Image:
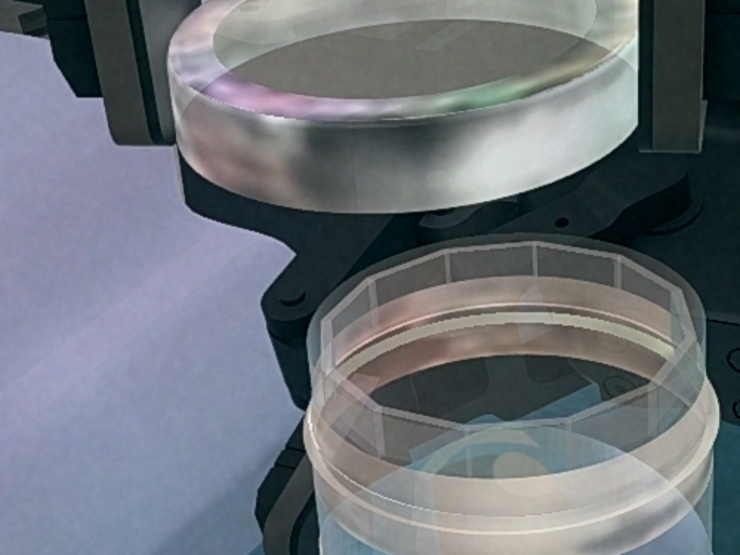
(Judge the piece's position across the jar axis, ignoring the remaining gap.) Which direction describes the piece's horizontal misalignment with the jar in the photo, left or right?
Left
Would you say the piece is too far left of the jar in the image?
Yes
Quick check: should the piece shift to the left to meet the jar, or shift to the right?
It should shift to the right.
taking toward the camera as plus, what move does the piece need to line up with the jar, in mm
-7 mm
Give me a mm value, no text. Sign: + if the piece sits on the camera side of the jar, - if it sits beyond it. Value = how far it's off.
7
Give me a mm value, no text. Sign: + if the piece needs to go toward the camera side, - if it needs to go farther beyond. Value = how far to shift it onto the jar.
-7
